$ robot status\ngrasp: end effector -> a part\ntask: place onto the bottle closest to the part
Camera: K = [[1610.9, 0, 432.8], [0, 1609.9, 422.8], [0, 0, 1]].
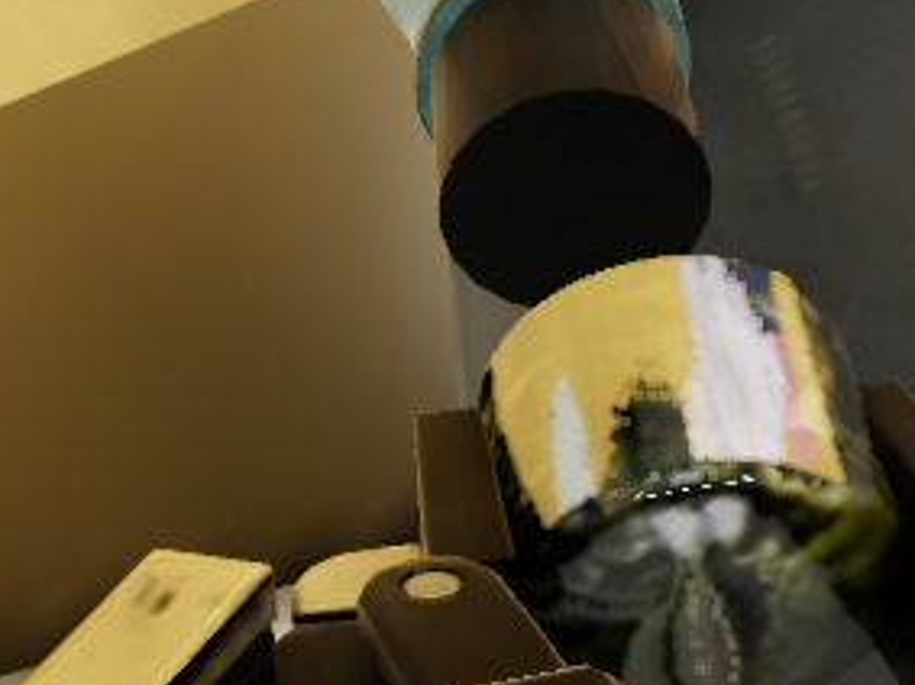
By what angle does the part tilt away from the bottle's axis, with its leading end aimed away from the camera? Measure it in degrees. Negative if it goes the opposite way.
-2
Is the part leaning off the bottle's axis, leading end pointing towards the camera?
Yes
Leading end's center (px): [661, 393]
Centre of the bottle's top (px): [575, 207]
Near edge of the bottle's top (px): [551, 91]
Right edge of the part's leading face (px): [846, 358]
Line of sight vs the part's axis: 46 degrees
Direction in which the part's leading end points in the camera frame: [-0.04, -0.72, 0.69]
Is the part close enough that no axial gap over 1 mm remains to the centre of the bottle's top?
No
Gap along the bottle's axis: 3.52 cm
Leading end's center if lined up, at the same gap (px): [611, 404]
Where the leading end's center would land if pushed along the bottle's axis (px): [619, 196]
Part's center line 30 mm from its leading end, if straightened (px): [708, 612]
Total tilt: 2 degrees
